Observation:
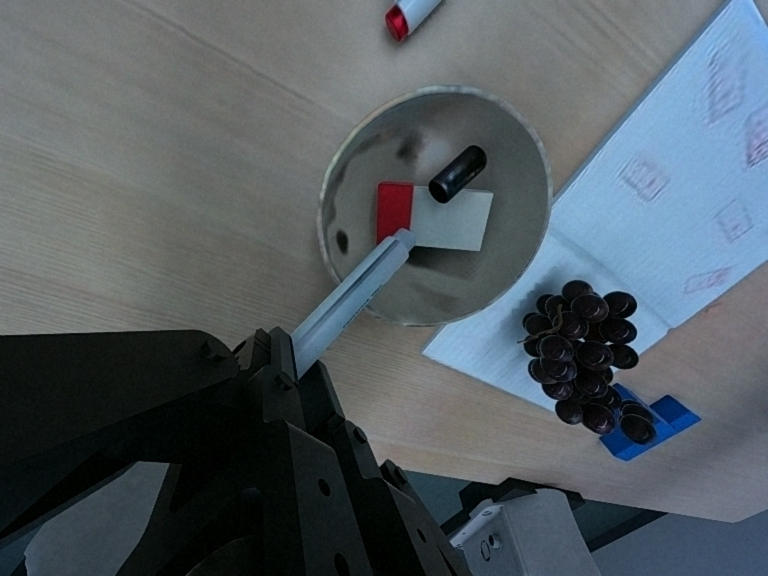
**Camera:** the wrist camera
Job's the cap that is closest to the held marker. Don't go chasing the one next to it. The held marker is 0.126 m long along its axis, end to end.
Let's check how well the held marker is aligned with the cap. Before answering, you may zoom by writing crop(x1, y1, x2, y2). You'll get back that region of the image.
crop(350, 150, 500, 300)
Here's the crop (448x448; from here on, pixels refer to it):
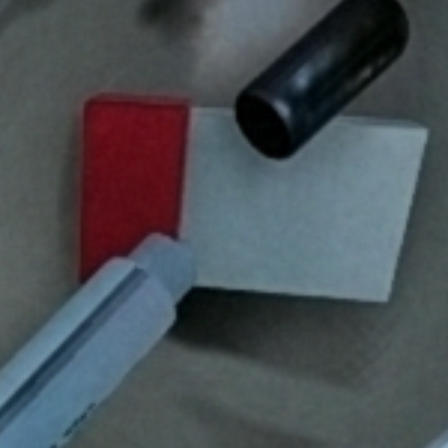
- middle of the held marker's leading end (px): [188, 241]
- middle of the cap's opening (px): [262, 128]
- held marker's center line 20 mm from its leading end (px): [116, 318]
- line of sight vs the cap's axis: 60°
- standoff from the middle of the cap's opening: 25.0 mm
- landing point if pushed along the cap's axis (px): [288, 149]
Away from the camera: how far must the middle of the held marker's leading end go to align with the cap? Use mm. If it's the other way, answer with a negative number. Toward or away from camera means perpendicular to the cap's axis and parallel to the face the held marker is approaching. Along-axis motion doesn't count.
2.1
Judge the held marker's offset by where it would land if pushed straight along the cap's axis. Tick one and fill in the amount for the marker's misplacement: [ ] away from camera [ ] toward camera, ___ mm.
Toward camera, 2.1 mm
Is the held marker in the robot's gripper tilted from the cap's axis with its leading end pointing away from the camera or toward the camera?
away
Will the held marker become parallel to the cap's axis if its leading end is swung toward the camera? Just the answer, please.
yes
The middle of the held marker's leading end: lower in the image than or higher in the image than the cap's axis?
lower
